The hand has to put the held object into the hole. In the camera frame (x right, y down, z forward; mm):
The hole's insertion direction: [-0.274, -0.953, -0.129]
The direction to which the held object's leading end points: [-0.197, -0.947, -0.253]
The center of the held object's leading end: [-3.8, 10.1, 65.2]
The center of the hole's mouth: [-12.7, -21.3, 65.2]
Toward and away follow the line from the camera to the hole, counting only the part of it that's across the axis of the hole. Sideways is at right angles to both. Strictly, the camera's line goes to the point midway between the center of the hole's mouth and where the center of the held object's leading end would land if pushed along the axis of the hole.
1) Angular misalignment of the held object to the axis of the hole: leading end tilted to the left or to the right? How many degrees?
3° right

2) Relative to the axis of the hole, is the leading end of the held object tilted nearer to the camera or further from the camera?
Nearer

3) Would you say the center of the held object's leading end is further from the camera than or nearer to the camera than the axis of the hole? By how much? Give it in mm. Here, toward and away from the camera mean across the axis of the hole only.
4.1 mm nearer

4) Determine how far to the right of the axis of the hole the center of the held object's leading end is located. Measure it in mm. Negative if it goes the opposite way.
-0.5
